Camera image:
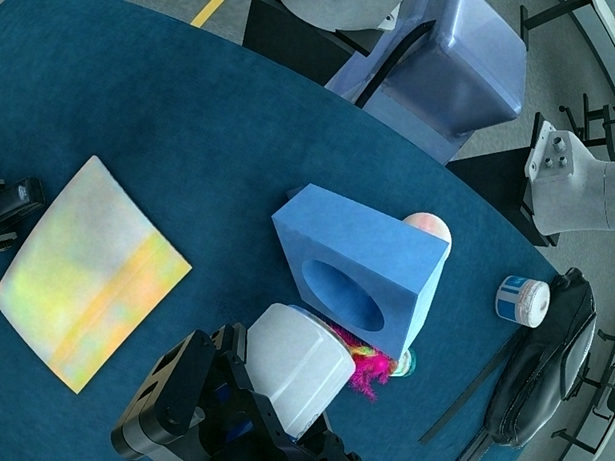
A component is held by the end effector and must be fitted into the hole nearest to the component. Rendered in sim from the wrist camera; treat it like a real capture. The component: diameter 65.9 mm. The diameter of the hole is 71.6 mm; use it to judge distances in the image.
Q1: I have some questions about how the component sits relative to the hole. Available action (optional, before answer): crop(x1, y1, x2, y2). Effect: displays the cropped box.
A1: crop(200, 221, 440, 461)
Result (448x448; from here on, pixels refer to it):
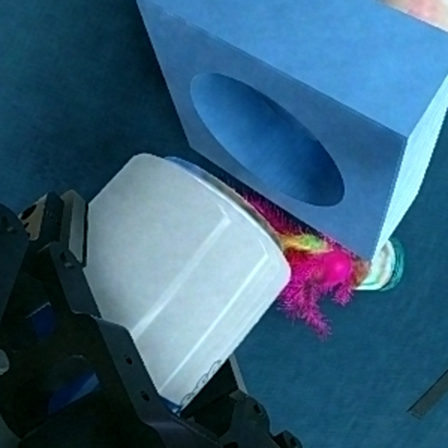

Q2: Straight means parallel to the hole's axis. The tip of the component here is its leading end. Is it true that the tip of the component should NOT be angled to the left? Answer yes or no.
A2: yes

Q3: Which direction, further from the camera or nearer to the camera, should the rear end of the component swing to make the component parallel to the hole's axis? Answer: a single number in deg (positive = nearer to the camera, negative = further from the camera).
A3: 0

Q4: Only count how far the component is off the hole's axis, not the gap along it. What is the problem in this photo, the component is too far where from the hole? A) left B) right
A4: B

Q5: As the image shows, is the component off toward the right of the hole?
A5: Yes

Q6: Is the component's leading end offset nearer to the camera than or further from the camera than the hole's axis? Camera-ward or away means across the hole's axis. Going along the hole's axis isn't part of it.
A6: nearer

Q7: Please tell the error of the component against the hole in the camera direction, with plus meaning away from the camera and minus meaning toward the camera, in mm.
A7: -10.6 mm
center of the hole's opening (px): x=263, y=144
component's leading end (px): x=222, y=205
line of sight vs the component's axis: 77°
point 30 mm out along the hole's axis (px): x=211, y=203
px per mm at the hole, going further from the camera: 1.0
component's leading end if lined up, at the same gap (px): x=210, y=204
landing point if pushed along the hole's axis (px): x=277, y=141
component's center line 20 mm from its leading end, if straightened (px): x=183, y=249
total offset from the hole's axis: 11.1 mm
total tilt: 2°
